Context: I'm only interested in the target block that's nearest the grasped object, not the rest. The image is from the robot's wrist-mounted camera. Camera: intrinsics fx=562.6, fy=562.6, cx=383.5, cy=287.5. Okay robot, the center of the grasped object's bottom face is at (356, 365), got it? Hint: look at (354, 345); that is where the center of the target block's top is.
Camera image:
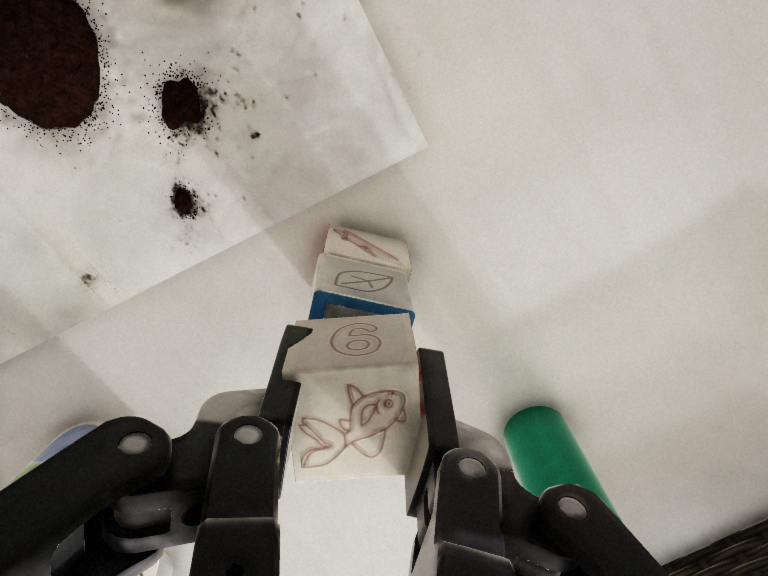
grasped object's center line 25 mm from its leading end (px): (355, 414)
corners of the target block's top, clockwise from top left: (314, 289), (417, 312), (390, 395), (293, 376)
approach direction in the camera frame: [-0.04, -0.42, 0.91]
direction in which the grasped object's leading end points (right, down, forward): [-0.04, -0.33, 0.94]
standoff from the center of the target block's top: 10.2 mm
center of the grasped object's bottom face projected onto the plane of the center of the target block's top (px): (356, 346)
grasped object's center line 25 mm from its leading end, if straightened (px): (356, 422)
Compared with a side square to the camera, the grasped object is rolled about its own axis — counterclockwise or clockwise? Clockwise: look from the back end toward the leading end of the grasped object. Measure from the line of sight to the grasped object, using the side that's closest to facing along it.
counterclockwise
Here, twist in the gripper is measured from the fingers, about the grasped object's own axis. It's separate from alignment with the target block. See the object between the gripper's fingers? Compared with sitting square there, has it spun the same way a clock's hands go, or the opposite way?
It has spun the opposite way to a clock's hands, by 15°.
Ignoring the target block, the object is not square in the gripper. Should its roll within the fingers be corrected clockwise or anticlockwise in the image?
Clockwise
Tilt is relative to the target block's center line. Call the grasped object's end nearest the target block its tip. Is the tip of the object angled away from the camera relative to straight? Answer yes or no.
yes
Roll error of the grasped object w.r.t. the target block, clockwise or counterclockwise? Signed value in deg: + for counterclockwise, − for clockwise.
+18
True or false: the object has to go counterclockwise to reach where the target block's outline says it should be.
False.
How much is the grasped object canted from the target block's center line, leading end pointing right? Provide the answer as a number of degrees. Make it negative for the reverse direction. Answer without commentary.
0
